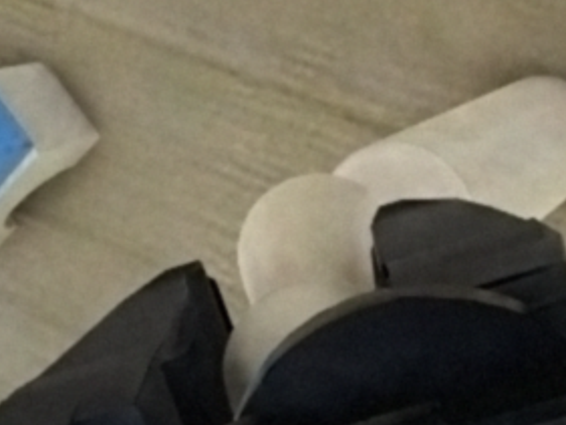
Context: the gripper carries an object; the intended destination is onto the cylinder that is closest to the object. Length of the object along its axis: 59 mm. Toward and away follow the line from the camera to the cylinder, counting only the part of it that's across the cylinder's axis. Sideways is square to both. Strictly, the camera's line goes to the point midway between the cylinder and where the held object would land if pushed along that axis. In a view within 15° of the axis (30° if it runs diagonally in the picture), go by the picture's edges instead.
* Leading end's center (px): (319, 252)
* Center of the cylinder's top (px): (392, 228)
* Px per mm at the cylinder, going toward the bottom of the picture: 5.9
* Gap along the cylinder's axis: 29.0 mm
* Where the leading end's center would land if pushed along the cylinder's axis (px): (395, 208)
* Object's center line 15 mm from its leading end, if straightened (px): (270, 279)
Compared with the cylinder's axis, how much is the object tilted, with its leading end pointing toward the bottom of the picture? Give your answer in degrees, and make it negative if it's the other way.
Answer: -14
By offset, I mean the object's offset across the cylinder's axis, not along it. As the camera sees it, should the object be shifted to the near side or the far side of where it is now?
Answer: the far side
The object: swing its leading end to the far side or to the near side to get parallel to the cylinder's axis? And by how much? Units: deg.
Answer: 23 degrees to the near side
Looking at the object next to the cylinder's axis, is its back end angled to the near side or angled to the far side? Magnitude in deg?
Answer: 23 degrees to the near side
